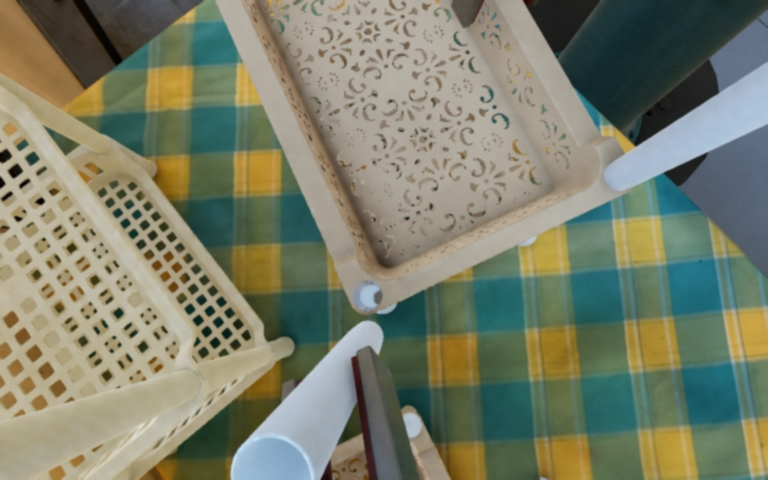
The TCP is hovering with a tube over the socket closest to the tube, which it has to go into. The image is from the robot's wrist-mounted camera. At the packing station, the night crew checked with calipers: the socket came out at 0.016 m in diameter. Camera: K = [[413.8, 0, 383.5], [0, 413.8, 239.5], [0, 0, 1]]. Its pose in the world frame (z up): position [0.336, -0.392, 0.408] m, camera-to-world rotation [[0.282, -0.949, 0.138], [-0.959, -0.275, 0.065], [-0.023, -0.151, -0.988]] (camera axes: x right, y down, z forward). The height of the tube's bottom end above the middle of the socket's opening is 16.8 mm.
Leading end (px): [368, 335]
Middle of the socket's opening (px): [367, 295]
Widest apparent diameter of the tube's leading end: 31 px
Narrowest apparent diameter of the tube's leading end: 30 px
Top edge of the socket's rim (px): [367, 280]
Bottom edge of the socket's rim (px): [367, 311]
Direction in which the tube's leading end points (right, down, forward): [0.12, -0.01, 0.99]
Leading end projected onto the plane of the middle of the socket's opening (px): [370, 333]

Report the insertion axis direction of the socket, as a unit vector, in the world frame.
[0.00, 0.00, -1.00]

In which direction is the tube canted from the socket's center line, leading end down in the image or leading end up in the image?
Up

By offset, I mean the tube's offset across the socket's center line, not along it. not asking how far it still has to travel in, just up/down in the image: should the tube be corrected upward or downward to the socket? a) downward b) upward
b

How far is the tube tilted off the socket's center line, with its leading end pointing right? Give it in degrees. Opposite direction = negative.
6

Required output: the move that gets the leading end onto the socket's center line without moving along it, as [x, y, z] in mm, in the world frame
[18.8, 6.9, 0.0]

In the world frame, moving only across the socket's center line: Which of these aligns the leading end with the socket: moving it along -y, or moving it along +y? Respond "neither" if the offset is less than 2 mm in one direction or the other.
+y
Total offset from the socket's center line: 20.0 mm
